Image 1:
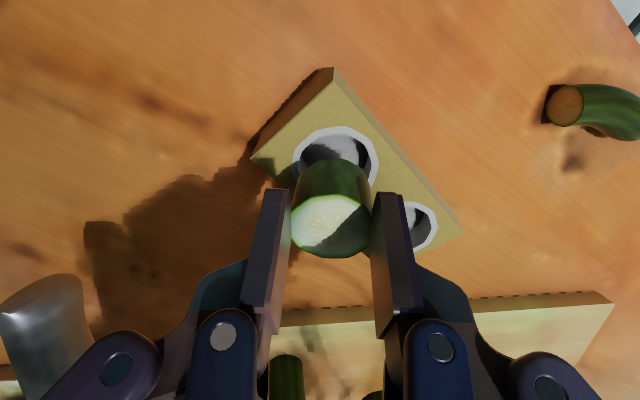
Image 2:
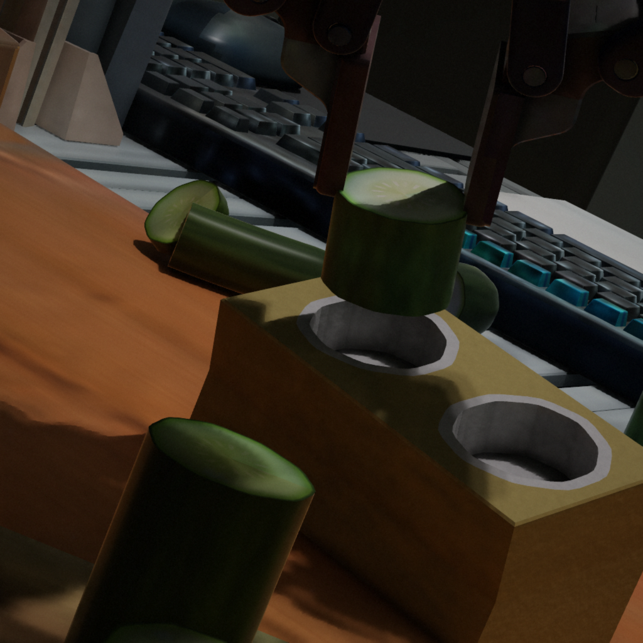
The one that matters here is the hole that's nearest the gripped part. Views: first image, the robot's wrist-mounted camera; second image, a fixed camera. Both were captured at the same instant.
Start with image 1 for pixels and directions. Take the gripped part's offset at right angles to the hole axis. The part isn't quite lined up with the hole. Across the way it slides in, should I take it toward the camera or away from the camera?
toward
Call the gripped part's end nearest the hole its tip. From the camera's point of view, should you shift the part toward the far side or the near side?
The near side
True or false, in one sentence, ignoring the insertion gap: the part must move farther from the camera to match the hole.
False, it must not move farther from the camera.
